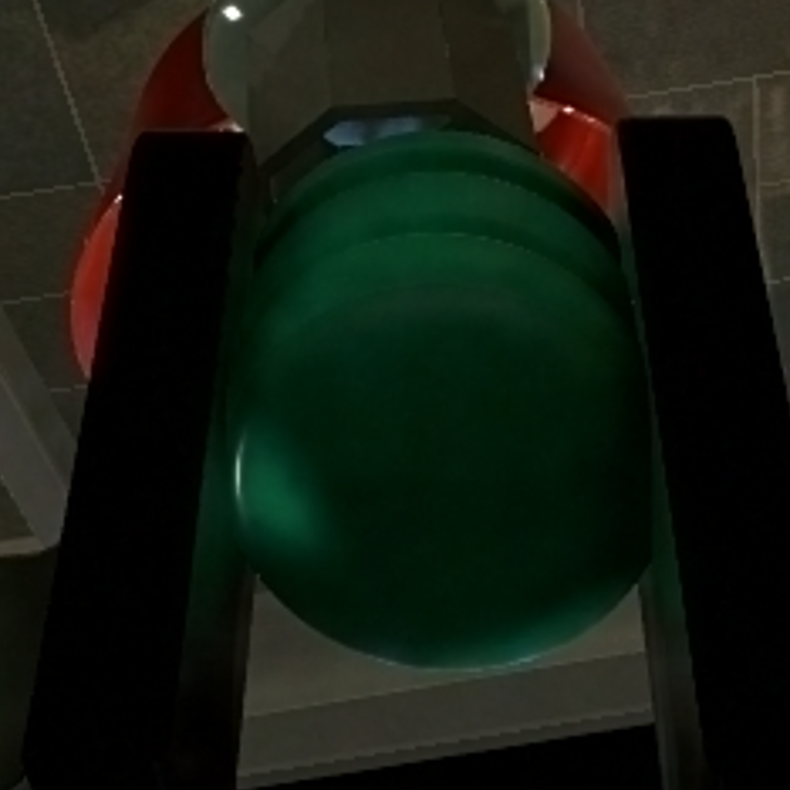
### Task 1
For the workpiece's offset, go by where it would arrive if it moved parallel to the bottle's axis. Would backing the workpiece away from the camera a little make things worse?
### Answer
Yes
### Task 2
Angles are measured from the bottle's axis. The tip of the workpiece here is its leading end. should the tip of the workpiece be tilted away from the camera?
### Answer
no
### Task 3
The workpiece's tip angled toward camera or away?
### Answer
away
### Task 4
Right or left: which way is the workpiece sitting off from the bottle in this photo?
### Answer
right
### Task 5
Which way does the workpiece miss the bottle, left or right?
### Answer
right
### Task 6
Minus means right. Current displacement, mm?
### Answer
-2 mm
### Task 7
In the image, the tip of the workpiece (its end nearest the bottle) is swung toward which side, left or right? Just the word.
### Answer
right
